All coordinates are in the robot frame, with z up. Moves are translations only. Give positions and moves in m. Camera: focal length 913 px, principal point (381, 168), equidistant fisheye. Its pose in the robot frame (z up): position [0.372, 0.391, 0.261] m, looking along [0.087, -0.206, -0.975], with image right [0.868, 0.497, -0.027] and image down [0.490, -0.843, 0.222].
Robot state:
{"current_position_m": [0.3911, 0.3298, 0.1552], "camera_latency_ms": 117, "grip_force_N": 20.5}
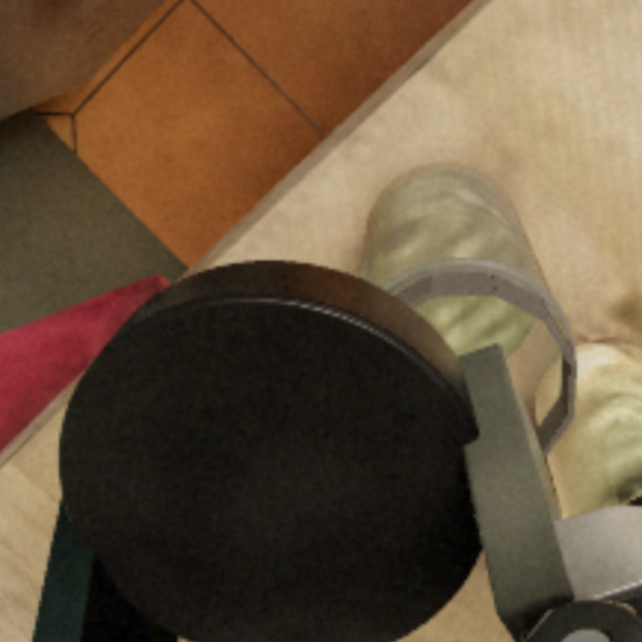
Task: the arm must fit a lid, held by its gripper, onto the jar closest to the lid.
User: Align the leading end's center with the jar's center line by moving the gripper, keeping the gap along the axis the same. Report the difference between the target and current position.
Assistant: [0.0331, -0.0048, 0.0000]
